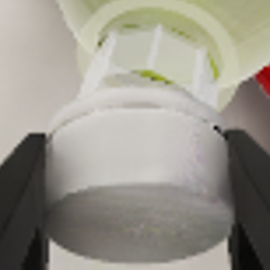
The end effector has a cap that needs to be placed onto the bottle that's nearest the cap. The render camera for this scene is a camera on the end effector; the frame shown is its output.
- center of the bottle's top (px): [144, 116]
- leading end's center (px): [136, 138]
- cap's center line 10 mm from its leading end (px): [137, 193]
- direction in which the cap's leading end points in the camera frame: [0.00, -0.71, 0.70]
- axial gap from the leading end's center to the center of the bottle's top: 5.4 mm
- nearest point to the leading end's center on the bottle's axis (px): [139, 138]
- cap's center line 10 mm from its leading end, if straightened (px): [126, 183]
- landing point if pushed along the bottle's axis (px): [141, 116]
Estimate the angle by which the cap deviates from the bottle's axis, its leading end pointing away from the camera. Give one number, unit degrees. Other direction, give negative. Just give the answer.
-12
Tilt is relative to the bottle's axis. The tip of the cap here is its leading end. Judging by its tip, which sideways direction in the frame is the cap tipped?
Left
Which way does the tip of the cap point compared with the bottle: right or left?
Left
